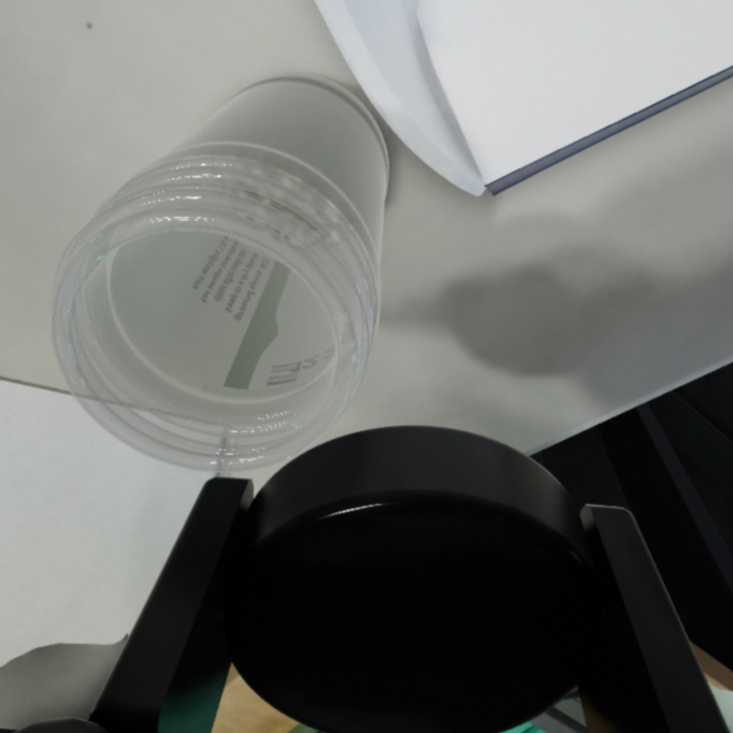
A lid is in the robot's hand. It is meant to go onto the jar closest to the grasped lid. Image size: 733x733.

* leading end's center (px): (412, 561)
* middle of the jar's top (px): (203, 357)
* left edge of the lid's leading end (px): (240, 535)
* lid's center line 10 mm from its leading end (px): (412, 621)
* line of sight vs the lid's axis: 49°

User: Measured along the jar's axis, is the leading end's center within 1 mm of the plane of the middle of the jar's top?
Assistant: no
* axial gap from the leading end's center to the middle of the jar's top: 11 mm
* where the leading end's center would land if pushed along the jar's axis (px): (411, 509)

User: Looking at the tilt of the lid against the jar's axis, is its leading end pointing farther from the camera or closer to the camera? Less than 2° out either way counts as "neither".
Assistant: neither

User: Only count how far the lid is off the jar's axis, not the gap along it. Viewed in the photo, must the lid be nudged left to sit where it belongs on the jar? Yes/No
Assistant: Yes

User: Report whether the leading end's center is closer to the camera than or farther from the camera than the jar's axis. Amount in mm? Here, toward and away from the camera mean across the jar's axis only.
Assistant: farther, 22 mm

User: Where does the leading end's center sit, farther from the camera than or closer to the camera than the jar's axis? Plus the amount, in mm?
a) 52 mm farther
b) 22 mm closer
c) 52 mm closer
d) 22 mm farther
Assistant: d
